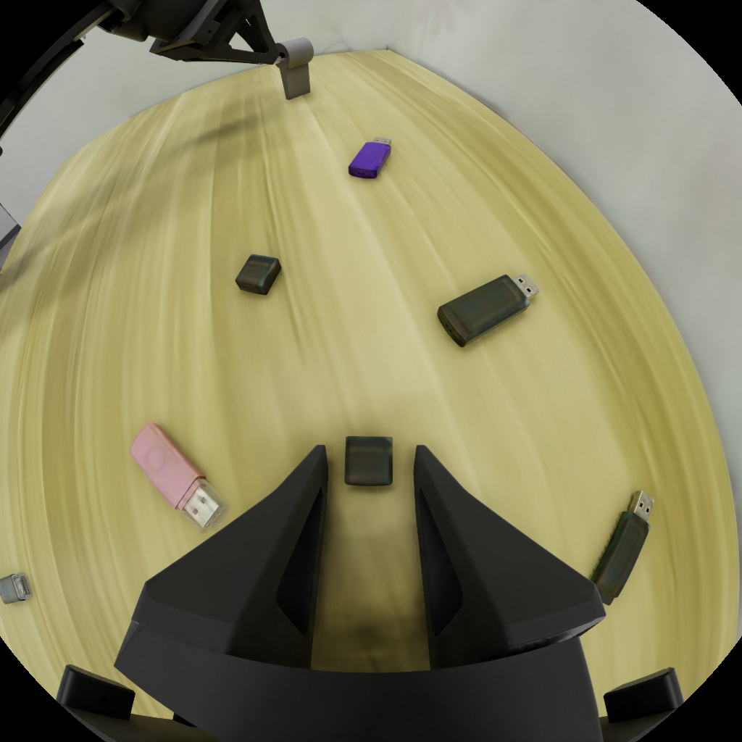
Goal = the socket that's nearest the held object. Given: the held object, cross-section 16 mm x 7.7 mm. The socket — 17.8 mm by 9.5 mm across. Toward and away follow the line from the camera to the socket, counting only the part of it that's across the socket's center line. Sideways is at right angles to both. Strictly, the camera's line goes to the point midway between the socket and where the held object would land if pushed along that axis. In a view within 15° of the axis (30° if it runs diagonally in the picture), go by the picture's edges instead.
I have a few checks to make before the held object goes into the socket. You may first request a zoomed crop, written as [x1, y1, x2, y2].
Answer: [230, 10, 330, 110]
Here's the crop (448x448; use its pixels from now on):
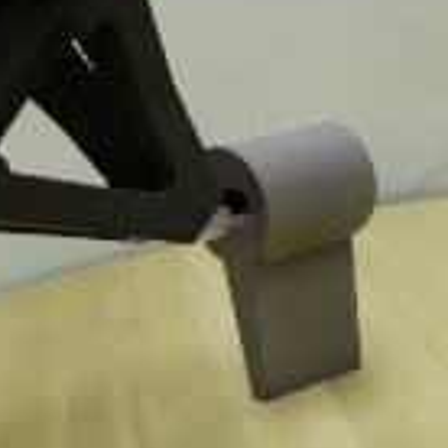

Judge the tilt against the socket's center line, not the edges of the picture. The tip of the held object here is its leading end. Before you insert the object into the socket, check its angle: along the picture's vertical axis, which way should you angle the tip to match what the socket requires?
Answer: Up

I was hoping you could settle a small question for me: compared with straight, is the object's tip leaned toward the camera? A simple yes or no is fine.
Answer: No

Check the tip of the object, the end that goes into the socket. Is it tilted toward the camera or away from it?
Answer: Away from it

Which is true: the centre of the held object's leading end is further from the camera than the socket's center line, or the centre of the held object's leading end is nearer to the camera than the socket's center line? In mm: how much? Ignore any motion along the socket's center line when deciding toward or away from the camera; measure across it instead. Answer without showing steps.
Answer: Further, 1.6 mm
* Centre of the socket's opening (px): (226, 207)
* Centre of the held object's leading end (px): (211, 225)
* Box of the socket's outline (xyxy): [202, 188, 250, 226]
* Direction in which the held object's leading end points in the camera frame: [0.61, -0.61, 0.51]
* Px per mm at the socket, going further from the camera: 2.4
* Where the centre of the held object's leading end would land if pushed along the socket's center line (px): (226, 220)
